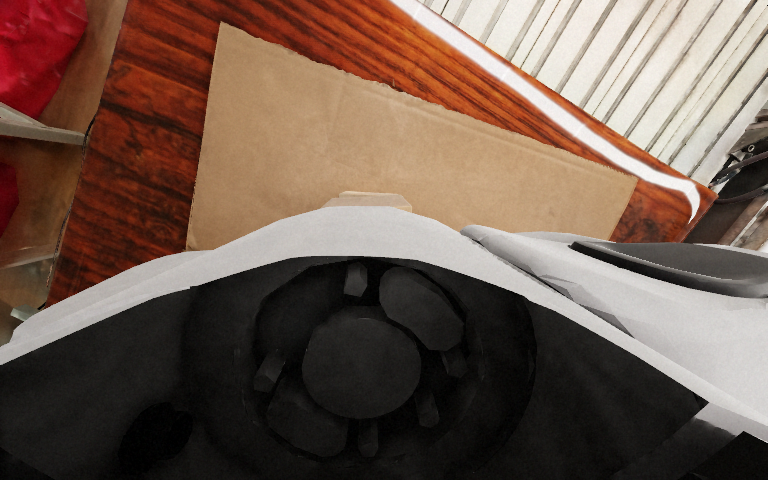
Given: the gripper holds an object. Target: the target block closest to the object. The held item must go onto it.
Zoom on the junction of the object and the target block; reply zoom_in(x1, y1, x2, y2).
zoom_in(270, 150, 410, 290)
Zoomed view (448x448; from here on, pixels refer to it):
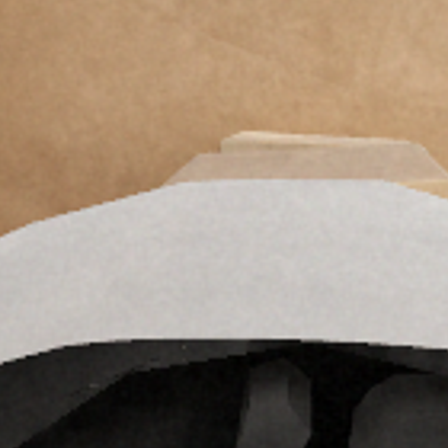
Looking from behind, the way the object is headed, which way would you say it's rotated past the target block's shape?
Counterclockwise.
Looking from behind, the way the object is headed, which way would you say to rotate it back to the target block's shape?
Clockwise.
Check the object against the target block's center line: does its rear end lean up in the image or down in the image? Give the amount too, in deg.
down, 4.2 degrees
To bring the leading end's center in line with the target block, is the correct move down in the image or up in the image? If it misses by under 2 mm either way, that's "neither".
neither
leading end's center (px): [315, 260]
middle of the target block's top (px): [319, 249]
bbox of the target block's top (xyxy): [214, 138, 429, 352]
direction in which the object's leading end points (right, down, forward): [-0.05, -0.30, 0.95]
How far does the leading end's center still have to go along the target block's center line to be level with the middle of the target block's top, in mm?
Hard to tell when looking along the axis: roughly 4 to 27 mm. A side view would settle it.
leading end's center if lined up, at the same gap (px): [319, 256]
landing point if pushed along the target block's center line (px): [316, 253]
